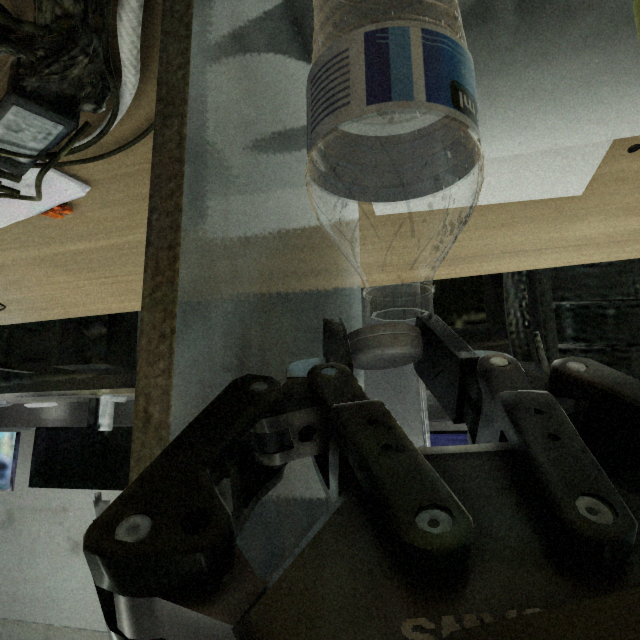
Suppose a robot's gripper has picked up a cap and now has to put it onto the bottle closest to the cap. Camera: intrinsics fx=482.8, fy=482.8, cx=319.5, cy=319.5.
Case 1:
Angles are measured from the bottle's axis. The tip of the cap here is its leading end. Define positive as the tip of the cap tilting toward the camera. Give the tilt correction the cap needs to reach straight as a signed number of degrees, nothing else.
6

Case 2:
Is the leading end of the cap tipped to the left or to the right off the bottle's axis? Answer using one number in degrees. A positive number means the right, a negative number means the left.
-5

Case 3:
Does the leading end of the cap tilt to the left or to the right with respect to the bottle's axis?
left
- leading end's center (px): (381, 335)
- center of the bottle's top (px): (399, 314)
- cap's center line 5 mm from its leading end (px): (383, 349)
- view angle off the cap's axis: 74°
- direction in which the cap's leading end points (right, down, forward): [-0.08, -0.94, 0.33]
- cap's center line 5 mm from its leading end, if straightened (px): (382, 349)
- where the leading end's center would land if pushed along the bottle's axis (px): (380, 312)
